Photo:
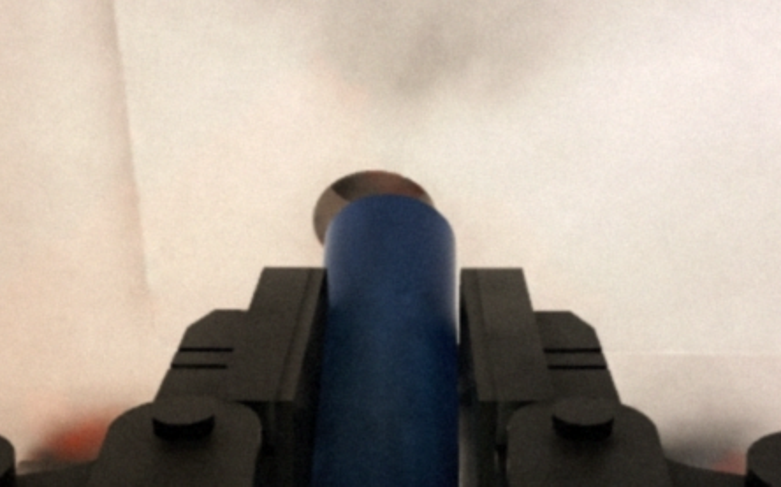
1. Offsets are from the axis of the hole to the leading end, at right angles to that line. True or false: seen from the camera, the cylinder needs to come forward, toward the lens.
False
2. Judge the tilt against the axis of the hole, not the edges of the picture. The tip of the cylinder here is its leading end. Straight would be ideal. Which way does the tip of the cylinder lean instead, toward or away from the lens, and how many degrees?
Toward the lens, 3°
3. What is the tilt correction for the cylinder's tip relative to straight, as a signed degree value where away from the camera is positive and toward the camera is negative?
+3°
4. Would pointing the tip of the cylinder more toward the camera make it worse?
Yes
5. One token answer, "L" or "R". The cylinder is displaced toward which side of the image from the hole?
R
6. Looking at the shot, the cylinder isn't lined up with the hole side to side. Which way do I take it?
Left
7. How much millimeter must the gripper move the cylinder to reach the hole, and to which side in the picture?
2.1 mm to the left
